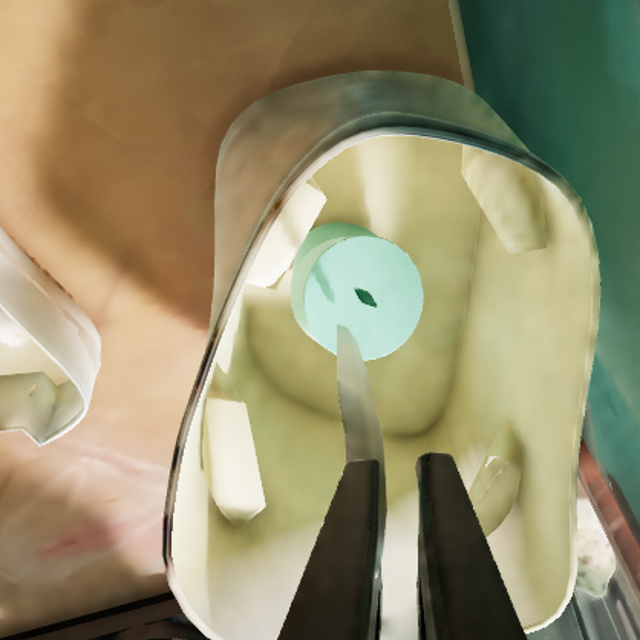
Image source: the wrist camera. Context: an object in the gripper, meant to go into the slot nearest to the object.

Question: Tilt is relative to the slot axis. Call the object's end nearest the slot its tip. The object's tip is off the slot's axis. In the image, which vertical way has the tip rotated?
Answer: Up

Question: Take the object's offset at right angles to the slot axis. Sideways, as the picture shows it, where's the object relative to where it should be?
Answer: Too far left

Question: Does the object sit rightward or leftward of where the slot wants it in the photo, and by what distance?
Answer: Leftward, 8.6 mm

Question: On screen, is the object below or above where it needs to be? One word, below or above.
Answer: below

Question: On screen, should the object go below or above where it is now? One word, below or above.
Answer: above
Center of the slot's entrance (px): (365, 297)
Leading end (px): (346, 330)
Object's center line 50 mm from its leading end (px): (349, 359)
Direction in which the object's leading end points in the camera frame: [-0.12, 0.06, 0.99]
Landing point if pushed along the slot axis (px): (342, 328)
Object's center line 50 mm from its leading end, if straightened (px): (386, 349)
